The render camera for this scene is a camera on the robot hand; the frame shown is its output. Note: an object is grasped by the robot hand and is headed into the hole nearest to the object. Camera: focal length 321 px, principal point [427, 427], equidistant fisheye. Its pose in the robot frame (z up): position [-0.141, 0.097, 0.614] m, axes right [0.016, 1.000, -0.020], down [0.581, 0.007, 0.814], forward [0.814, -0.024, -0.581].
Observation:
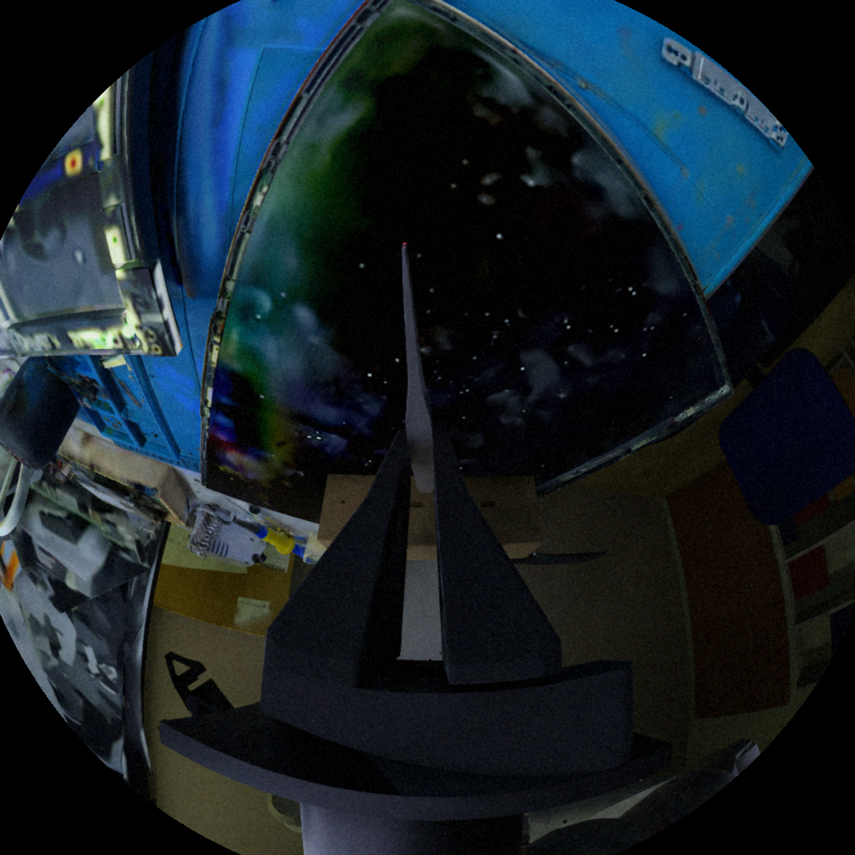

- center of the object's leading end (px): [425, 490]
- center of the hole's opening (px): [414, 504]
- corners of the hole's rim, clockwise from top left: [406, 501], [423, 501], [423, 507], [405, 507]
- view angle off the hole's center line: 22 degrees
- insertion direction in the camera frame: [0.02, 0.58, 0.81]
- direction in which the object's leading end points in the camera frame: [0.03, 0.49, 0.87]
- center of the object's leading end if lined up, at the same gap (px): [411, 485]
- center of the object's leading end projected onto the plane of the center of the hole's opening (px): [426, 508]
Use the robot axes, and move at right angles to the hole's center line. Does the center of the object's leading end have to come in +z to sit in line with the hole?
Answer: no
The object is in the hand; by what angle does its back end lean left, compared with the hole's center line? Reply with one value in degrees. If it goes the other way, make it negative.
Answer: 1
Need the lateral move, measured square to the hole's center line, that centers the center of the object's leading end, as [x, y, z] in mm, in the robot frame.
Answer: [0.0, -6.8, -2.2]
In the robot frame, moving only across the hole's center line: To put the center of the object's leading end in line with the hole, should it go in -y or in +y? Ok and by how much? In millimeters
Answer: -y, 6.8 mm
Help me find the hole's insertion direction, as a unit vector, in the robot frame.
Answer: [1.00, 0.00, 0.00]
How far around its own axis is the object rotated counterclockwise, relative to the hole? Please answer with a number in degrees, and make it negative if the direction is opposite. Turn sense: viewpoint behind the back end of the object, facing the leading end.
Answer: 0
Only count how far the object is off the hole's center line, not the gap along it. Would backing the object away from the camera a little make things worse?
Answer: No
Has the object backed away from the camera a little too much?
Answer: No
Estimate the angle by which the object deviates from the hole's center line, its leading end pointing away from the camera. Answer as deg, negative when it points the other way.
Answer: 6
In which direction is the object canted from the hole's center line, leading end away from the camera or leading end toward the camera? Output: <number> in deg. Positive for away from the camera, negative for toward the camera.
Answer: 6
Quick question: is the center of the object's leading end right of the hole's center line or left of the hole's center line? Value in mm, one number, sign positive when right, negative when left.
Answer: 6.5
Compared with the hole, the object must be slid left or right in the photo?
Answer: Left
